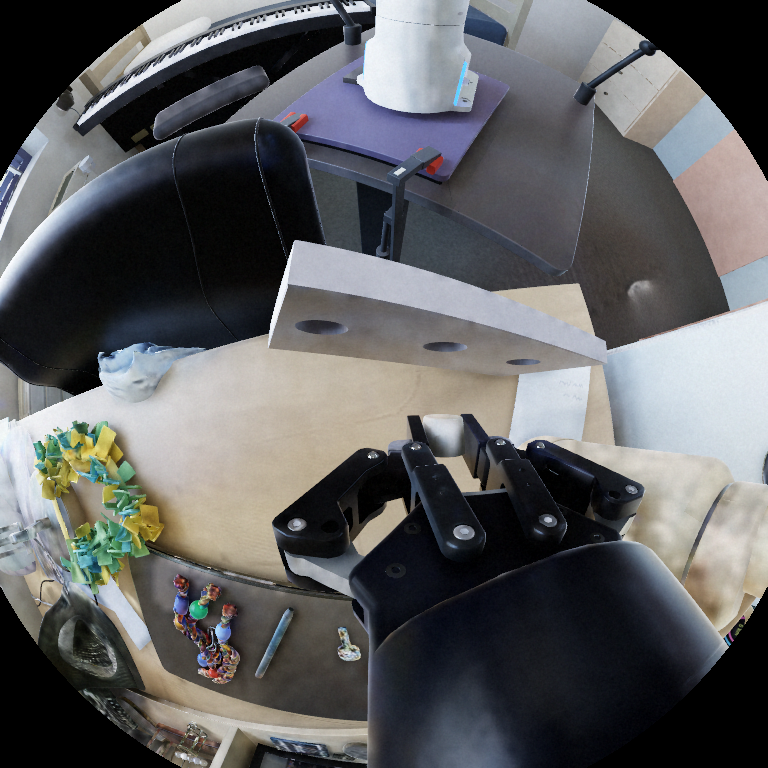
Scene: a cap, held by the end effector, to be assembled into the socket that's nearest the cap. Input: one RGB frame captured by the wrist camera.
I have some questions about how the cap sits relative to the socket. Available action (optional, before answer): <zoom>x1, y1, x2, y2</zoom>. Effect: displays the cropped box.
<zoom>380, 310, 560, 490</zoom>
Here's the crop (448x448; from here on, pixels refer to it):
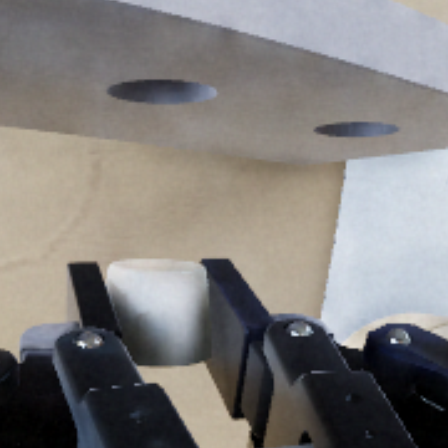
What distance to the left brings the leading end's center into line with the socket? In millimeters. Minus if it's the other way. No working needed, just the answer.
0
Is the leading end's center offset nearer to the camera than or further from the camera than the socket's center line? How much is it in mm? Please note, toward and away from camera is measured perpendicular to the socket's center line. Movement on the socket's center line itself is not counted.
Unclear from this view: probably between 6 mm nearer and 6 mm further. A closer look or another angle would help.
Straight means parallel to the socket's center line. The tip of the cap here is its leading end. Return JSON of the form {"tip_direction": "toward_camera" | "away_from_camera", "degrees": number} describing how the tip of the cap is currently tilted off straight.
{"tip_direction": "toward_camera", "degrees": 6}
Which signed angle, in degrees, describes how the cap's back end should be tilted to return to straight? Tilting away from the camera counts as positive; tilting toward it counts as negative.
-6°
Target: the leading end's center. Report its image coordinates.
(157, 263)
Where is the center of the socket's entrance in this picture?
(161, 92)
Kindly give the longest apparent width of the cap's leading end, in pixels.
97
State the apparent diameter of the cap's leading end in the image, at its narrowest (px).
11
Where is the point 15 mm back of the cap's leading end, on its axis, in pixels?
(155, 330)
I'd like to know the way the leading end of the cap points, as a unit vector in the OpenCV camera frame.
[0.01, -1.00, -0.01]
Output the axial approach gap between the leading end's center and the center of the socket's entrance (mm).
39
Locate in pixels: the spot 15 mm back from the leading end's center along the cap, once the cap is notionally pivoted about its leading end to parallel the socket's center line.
(154, 331)
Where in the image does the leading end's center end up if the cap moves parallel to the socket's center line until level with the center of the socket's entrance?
(161, 92)
